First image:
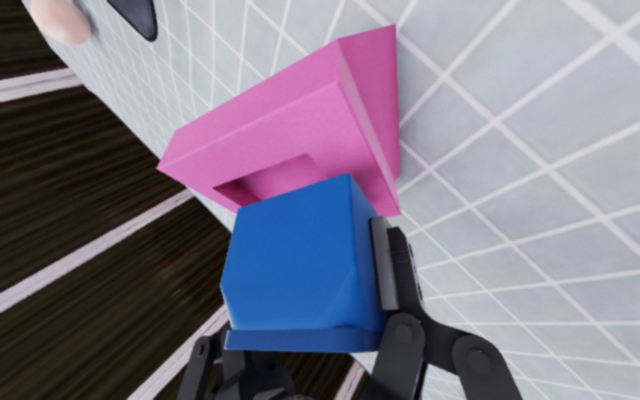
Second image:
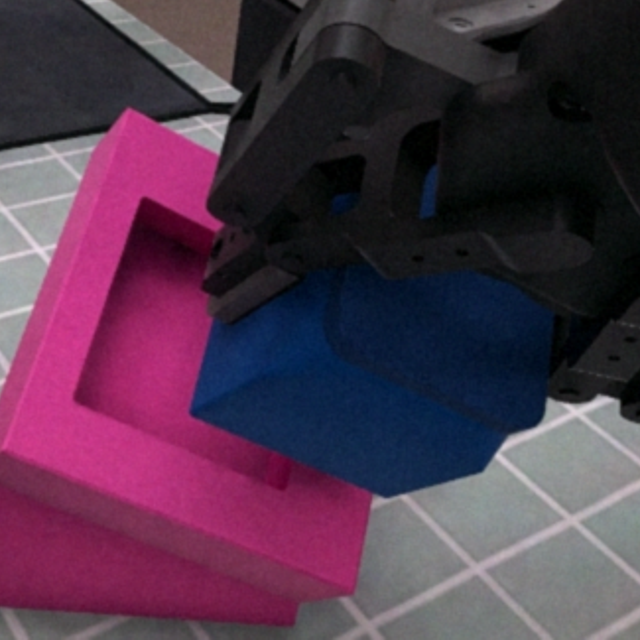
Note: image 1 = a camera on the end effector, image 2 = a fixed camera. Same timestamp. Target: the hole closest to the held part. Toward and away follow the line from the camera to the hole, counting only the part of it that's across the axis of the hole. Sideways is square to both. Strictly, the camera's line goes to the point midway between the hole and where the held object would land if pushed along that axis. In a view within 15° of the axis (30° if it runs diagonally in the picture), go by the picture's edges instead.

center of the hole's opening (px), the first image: (289, 200)
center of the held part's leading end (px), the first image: (318, 219)
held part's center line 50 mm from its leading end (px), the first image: (317, 321)
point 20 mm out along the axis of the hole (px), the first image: (286, 229)
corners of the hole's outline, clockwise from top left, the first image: (211, 187), (307, 152), (355, 212), (278, 229)
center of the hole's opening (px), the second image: (212, 340)
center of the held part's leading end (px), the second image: (313, 353)
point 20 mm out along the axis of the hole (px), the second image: (246, 319)
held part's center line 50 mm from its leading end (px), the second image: (429, 292)
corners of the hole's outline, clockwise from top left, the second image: (142, 194), (331, 290), (285, 493), (70, 401)
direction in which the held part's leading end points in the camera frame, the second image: [-0.45, 0.33, 0.83]
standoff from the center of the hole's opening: 18 mm
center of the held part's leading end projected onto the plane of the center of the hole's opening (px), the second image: (279, 371)
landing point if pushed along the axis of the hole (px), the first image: (319, 192)
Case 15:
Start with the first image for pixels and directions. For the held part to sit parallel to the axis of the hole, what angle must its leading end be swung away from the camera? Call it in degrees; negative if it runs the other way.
-0.6
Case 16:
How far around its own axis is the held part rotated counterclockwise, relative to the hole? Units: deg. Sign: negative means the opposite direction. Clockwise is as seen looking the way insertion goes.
1.1
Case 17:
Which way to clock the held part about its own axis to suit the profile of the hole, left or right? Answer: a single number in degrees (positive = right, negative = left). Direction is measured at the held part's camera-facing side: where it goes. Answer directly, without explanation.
1.1
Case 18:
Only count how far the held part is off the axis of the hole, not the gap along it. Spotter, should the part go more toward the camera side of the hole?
No
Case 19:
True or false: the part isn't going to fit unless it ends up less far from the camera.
False
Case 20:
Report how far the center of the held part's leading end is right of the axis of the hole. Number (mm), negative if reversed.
18
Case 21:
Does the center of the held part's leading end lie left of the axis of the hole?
no
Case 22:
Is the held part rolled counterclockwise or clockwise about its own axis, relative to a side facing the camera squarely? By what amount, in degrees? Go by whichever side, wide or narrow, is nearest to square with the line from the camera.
counterclockwise, 29.4 degrees
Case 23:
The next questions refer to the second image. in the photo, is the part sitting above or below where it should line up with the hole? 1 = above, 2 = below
2
